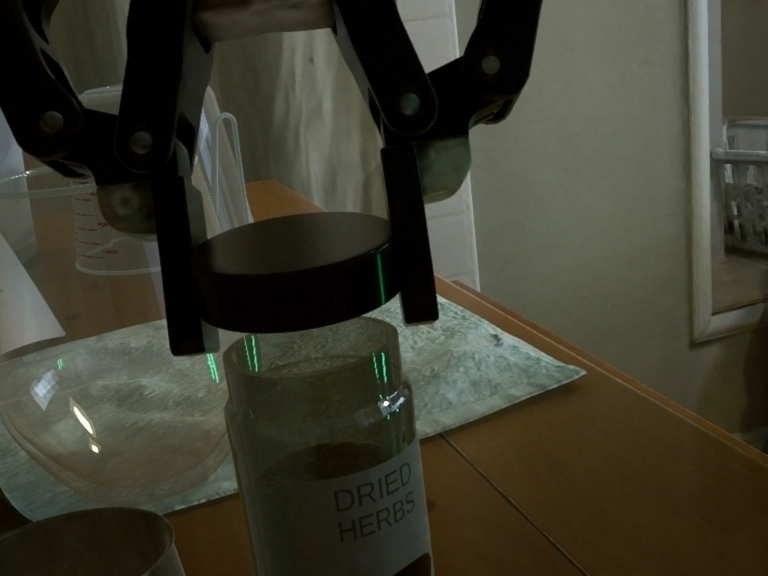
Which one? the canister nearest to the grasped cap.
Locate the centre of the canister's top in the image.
(310,343)
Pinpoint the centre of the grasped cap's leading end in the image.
(301,293)
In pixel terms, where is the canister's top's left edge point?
(221,356)
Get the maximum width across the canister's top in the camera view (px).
176 px
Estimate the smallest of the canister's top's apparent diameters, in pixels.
56 px
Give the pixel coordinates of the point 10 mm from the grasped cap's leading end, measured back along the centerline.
(294,249)
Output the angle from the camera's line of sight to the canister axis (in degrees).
71°
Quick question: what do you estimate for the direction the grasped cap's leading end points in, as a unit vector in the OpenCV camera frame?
[0.12, 0.94, 0.33]
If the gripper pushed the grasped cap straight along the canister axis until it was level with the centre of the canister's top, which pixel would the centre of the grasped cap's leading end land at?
(308,344)
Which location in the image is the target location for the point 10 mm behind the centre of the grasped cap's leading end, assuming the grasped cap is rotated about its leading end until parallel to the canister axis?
(294,248)
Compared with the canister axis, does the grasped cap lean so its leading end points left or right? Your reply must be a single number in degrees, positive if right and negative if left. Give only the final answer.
1
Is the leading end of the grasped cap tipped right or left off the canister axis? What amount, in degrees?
right, 1°
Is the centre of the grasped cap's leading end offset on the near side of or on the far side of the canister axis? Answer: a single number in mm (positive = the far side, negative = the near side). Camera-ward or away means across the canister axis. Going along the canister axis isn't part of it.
-1
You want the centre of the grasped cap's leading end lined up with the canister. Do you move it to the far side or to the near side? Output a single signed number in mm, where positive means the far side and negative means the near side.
1
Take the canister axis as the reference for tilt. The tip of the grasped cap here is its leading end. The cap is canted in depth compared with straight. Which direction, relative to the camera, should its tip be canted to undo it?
Toward the camera
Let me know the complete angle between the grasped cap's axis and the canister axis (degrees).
3°
